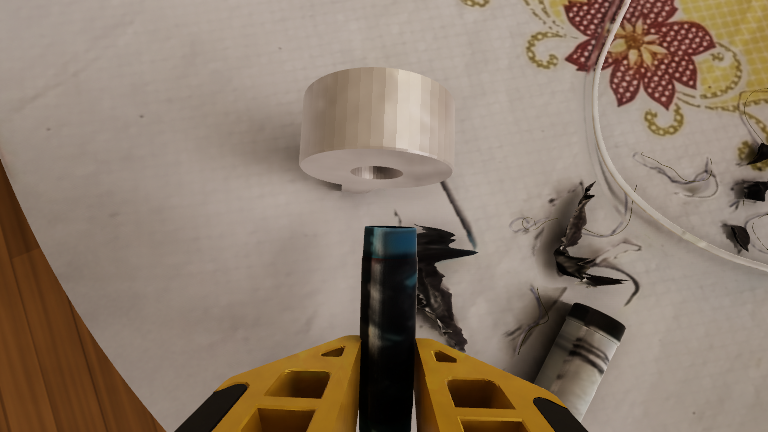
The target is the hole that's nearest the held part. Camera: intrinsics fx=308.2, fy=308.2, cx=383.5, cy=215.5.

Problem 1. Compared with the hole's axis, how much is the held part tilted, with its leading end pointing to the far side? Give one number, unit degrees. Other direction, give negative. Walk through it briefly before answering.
If it were straight, the held part would be seen about 85° from end-on
It's seen about 93° from end-on
Its back end leans 93 - 85 = 8° to the far side, so its leading end points to the near side
Answer: -8
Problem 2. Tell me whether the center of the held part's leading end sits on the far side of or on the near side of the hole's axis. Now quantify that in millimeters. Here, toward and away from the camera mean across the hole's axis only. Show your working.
Leading end at (390, 226), hole at (376, 173)
Gap along the axis ≈ 18.0 mm
Pushed straight in, it lands at (392, 164)
Its miss has a component of 9.0 px to the near side
Scale that way ≈ 0.86 px/mm
Offset = 9.0 / 0.86 = 10.5 mm
Answer: 10.5 mm to the near side
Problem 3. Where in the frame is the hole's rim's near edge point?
(376, 166)
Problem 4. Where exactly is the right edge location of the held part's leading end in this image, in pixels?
(416, 227)
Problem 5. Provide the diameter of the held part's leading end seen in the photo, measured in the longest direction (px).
52
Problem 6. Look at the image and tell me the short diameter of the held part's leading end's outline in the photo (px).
2
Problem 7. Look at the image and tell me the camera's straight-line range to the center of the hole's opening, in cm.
10.1 cm
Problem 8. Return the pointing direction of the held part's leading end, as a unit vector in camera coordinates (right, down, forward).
[0.03, -1.00, -0.01]
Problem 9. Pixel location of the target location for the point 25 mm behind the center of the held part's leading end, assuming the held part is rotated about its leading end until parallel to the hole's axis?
(387, 317)
